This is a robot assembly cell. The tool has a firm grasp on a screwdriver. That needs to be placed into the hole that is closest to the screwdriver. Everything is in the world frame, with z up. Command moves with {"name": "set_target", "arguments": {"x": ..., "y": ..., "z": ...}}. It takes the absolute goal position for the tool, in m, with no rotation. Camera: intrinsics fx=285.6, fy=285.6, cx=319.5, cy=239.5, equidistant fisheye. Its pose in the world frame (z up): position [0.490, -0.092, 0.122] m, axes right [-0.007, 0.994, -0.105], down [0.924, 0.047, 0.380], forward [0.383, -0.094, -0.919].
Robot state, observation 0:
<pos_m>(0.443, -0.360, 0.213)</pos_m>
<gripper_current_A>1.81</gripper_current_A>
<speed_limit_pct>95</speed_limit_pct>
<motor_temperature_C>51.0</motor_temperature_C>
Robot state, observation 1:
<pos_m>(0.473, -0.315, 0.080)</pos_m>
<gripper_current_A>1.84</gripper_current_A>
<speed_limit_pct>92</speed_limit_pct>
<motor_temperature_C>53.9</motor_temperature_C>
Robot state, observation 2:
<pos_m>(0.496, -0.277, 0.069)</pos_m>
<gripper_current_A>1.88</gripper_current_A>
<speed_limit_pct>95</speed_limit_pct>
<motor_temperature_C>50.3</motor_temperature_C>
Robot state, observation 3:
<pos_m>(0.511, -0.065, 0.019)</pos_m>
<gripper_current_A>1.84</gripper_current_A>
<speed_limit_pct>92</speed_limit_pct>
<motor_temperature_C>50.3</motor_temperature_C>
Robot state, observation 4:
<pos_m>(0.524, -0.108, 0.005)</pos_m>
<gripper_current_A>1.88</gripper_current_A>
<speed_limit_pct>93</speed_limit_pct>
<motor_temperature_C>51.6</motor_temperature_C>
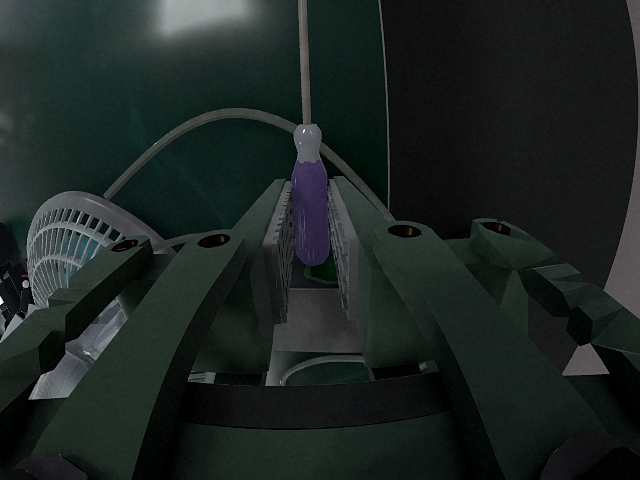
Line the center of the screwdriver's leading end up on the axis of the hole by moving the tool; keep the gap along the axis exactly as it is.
{"name": "set_target", "arguments": {"x": 0.523, "y": -0.099, "z": 0.012}}
